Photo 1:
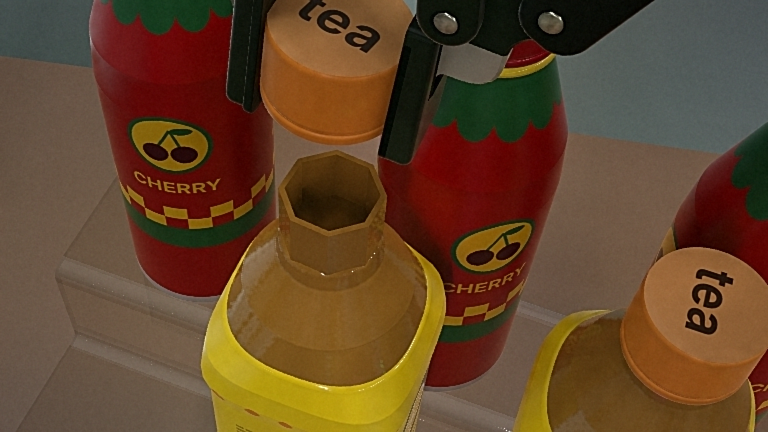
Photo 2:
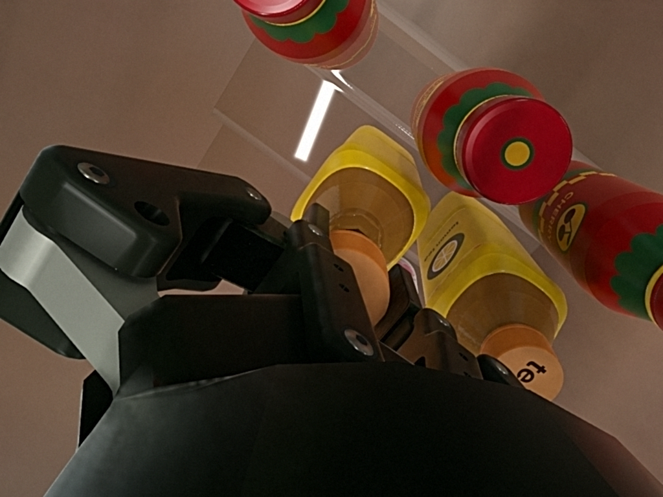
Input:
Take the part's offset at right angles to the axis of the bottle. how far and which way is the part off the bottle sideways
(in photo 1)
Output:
1.0 mm left

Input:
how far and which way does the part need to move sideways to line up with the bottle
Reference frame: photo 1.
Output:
1.0 mm right

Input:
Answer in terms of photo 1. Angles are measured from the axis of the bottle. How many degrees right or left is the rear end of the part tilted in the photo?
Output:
4° right.

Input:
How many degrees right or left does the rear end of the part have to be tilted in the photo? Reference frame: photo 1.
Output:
4° left.

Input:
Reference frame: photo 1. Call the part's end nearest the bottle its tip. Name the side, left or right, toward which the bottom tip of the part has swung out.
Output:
left

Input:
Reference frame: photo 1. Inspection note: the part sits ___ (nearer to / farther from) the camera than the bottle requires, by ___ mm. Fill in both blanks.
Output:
Farther from, 3.6 mm

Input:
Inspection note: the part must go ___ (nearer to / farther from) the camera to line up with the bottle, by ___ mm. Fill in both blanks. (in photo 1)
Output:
Nearer to, 3.6 mm

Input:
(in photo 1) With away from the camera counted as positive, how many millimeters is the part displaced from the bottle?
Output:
3.6 mm
